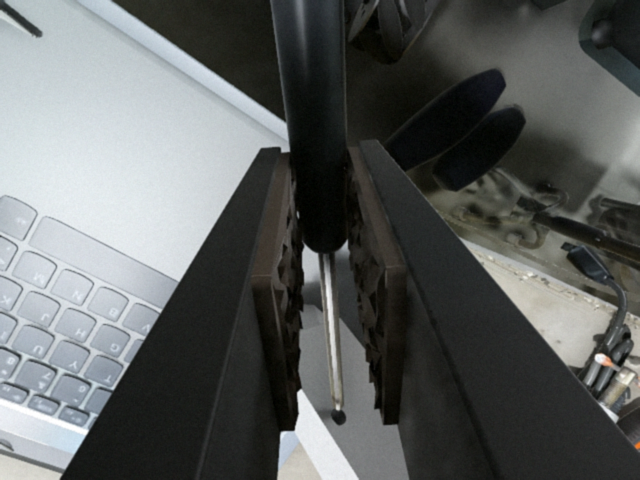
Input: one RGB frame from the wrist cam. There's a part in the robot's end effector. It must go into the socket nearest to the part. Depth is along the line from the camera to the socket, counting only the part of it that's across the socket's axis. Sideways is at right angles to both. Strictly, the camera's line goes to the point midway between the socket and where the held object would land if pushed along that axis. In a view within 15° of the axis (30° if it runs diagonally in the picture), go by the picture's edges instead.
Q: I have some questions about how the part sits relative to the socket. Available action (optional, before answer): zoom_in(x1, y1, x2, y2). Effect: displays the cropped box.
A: zoom_in(280, 340, 390, 450)
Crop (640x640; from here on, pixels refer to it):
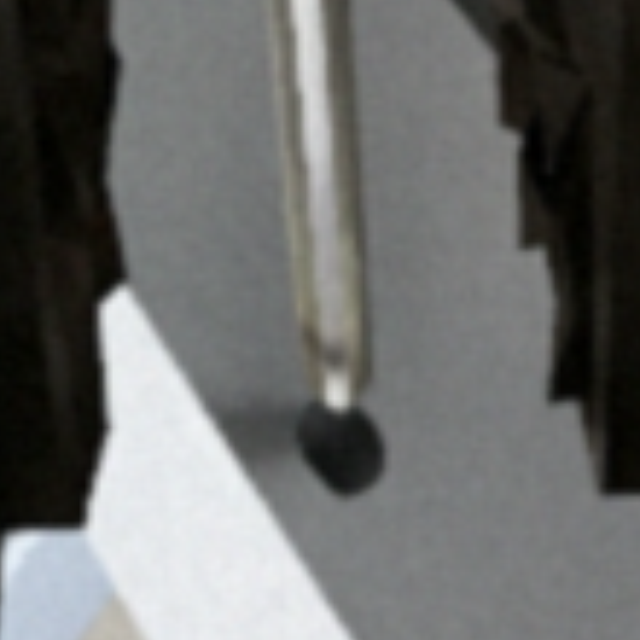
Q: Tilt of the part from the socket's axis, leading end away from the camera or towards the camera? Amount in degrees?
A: Away, 18°
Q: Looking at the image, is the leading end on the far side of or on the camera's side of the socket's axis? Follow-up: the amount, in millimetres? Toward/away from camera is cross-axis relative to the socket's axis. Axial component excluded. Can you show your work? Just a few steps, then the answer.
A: Leading end at (341, 415), socket at (341, 447)
Gap along the axis ≈ 0.2 mm
Pushed straight in, it lands at (340, 417)
Its miss has a component of 21.0 px away from the camera
Scale that way ≈ 13.52 px/mm
Offset = 21.0 / 13.52 = 1.6 mm
=> Far side, 1.6 mm
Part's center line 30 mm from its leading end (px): (317, 103)
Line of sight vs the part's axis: 30°
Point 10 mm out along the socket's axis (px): (414, 355)
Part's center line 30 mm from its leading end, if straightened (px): (576, 117)
